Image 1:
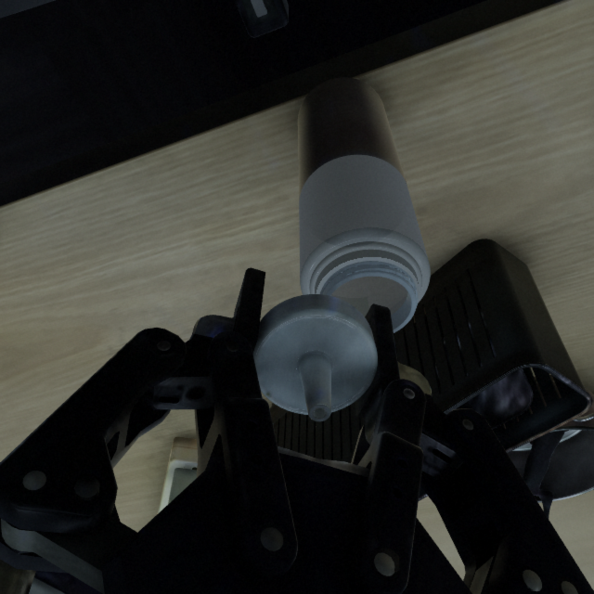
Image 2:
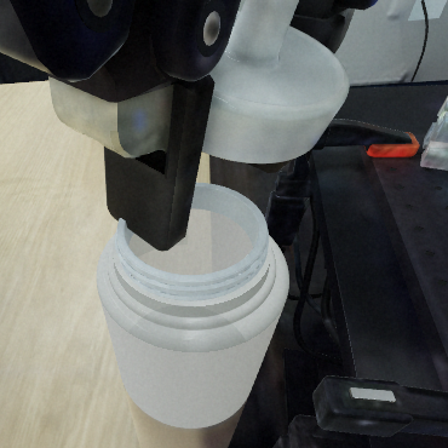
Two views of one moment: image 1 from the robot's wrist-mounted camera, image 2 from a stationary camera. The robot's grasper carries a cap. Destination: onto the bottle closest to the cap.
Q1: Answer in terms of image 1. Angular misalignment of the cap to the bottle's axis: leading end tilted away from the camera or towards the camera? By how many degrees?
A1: Away, 16.2°
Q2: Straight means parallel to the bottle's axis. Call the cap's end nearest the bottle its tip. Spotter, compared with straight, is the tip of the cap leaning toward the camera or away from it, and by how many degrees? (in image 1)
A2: Away from the camera, 16.2°
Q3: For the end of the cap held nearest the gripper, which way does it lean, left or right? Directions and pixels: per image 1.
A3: right
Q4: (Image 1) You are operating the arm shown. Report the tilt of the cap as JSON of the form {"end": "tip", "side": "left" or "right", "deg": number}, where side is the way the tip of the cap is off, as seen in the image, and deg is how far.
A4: {"end": "tip", "side": "left", "deg": 3.4}
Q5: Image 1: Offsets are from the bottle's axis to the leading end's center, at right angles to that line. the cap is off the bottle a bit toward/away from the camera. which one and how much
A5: toward, 3.2 mm
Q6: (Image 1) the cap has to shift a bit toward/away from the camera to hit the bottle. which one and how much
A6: away, 3.2 mm
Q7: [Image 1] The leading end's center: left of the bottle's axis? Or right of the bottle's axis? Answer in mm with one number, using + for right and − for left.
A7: -20.1
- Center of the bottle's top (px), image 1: (368, 308)
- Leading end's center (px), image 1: (313, 347)
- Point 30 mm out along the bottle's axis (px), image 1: (378, 375)
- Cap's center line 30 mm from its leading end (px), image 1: (319, 405)
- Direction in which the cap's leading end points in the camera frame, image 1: [-0.03, -0.45, 0.89]
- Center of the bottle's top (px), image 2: (189, 224)
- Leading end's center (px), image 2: (230, 103)
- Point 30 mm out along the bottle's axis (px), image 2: (193, 89)
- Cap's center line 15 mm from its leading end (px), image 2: (261, 27)
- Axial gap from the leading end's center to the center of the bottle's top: 19.2 mm
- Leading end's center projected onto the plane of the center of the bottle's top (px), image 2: (221, 177)
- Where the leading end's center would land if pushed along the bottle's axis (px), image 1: (311, 306)
